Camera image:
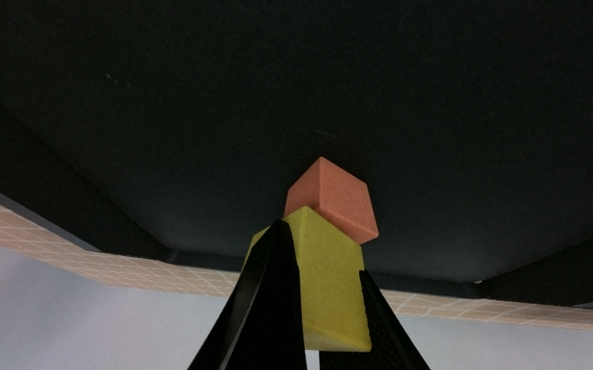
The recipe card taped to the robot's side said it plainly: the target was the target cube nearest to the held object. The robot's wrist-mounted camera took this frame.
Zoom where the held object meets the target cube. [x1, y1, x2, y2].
[190, 120, 440, 370]
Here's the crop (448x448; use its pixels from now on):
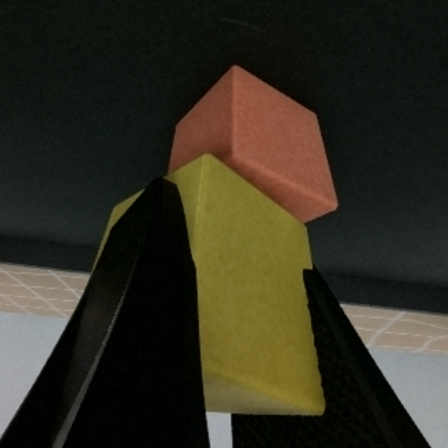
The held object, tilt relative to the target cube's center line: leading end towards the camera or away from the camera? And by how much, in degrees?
3° away
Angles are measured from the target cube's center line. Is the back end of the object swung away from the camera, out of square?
No
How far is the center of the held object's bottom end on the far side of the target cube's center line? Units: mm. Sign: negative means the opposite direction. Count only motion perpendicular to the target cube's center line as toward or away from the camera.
-6.6
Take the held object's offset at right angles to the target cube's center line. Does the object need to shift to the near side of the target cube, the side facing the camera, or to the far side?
far
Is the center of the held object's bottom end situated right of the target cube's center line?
No
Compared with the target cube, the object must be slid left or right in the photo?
Right
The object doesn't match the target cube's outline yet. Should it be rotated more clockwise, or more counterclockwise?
It should be rotated more counterclockwise.
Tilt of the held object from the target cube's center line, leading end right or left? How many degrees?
1° right
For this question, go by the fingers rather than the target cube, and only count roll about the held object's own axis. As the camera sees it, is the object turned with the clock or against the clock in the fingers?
with
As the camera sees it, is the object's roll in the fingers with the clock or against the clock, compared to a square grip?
with the clock
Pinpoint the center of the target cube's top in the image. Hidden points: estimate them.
[244, 211]
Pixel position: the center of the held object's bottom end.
[207, 213]
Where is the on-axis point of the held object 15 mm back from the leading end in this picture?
[200, 276]
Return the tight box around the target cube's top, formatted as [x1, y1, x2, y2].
[159, 155, 341, 248]
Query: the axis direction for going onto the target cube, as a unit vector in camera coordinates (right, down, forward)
[0.11, -0.71, 0.70]
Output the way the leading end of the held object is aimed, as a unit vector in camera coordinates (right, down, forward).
[0.13, -0.66, 0.74]
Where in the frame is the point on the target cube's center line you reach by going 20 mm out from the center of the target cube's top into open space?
[245, 291]
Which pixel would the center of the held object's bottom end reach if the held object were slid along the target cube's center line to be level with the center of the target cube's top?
[208, 196]
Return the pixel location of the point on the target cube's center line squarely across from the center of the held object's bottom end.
[244, 228]
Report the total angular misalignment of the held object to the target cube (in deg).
3
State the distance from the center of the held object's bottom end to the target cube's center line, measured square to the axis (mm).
11.7
